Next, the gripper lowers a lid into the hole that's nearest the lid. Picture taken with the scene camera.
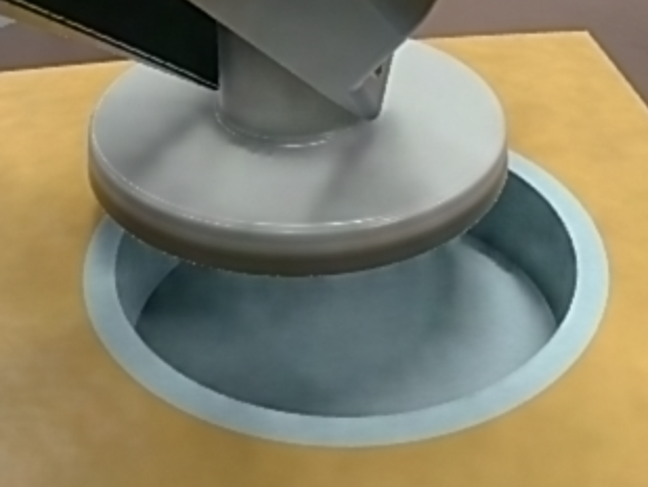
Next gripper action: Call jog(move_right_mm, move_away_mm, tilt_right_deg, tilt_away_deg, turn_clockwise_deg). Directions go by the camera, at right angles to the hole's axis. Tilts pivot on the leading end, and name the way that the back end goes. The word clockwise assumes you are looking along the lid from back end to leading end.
jog(6.6, -13.9, -1, 0, 0)
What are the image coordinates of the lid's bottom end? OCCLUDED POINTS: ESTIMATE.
x=297, y=146
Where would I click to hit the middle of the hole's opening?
x=346, y=245
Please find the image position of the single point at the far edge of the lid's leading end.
x=298, y=55
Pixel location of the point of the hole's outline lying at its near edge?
x=353, y=417
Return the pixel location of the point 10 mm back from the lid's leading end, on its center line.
x=296, y=85
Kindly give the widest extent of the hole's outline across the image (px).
462
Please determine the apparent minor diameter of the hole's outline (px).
287
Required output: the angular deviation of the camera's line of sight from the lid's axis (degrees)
59
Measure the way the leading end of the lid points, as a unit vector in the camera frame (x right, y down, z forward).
[0.05, 0.83, 0.55]
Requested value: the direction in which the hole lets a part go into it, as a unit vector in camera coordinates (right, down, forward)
[0.07, 0.83, 0.55]
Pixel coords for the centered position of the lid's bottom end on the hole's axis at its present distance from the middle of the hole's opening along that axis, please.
x=345, y=198
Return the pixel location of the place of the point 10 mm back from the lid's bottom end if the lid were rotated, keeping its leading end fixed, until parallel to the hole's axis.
x=295, y=85
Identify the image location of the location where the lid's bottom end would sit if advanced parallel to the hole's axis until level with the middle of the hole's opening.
x=299, y=191
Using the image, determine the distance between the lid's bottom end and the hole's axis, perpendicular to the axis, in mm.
15.4
